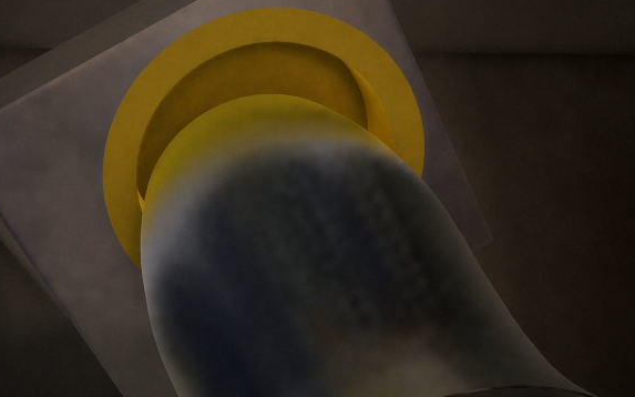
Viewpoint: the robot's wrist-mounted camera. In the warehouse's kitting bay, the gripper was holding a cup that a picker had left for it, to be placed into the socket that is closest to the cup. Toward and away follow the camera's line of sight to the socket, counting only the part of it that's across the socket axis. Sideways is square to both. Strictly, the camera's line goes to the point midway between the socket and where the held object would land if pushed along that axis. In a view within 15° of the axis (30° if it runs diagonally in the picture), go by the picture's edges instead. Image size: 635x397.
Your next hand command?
Shift the cup 7.6 mm right and 10.1 mm closer to the camera. Then guide it straight in.

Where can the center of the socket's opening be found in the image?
(268, 170)

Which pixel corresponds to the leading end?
(263, 208)

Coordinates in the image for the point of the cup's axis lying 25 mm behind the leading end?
(281, 242)

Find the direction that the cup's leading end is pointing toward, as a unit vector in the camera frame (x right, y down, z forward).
[-0.17, -0.32, 0.93]

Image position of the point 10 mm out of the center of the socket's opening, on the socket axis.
(275, 182)

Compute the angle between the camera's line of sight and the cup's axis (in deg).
26.7

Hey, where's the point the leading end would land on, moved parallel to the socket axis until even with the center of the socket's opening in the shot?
(261, 206)

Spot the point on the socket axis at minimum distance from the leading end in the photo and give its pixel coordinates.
(269, 172)
